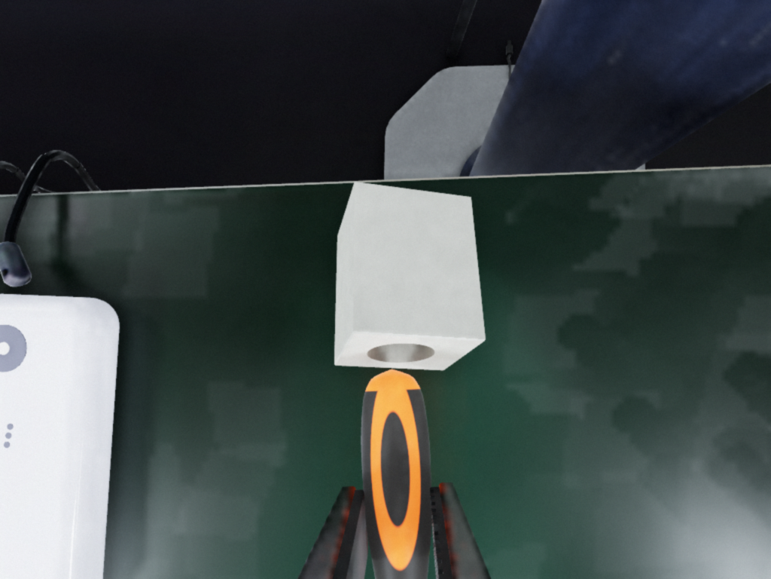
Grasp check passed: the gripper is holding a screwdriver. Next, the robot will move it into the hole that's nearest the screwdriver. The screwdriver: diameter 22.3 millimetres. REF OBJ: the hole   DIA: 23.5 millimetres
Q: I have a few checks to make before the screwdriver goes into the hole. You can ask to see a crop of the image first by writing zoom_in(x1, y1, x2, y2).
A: zoom_in(170, 179, 570, 579)
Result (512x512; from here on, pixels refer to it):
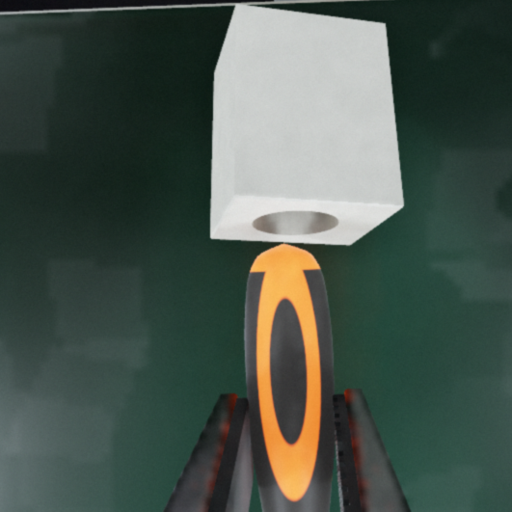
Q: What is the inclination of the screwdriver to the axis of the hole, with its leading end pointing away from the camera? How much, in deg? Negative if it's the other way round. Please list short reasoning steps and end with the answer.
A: If it were straight, the screwdriver would be seen about 76° from end-on
It's seen about 88° from end-on
Its rear end leans 88 - 76 = 12° away from the camera, so its leading end points towards the camera
Final answer: -12
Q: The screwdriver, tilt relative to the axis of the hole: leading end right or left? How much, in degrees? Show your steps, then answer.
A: Leading end at [283, 243]
50 mm back along its center line: [293, 448]
If it were straight, that would be at [288, 455]
The difference has a component of 4.2 px right
At about 4.18 px/mm, that's 4.2 / 4.18 = 1.0 mm
Its rear end leans asin(1.0 / 50) = 1° that way, so its leading end points left
Final answer: 1° left
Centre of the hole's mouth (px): [295, 223]
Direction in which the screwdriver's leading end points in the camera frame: [-0.04, -0.98, 0.20]
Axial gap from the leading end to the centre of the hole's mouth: 6.1 mm
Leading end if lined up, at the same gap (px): [296, 245]
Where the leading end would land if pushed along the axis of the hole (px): [283, 221]
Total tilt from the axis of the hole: 12°
